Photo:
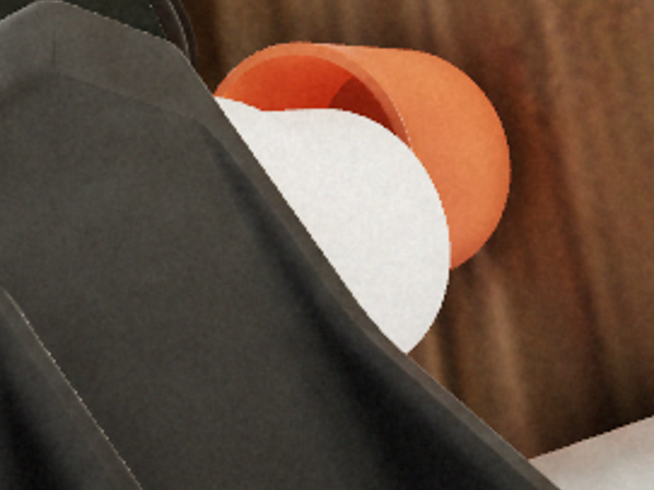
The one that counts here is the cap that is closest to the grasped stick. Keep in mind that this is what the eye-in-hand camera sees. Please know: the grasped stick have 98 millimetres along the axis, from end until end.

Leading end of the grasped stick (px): (329, 238)
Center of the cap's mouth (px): (296, 172)
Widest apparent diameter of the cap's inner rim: 242 px
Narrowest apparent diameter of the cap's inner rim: 200 px
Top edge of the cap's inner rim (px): (277, 55)
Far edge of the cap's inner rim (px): (202, 187)

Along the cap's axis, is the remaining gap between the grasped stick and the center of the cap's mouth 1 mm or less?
No
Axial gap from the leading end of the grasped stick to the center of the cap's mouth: 9.2 mm
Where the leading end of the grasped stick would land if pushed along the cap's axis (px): (377, 229)

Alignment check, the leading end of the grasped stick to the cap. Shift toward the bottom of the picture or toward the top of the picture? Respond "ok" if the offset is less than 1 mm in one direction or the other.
Up

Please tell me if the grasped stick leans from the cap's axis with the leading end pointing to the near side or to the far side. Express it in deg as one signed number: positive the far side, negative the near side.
+1

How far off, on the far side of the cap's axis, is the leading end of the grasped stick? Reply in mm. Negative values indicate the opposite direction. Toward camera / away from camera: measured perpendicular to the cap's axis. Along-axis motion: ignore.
-8.1
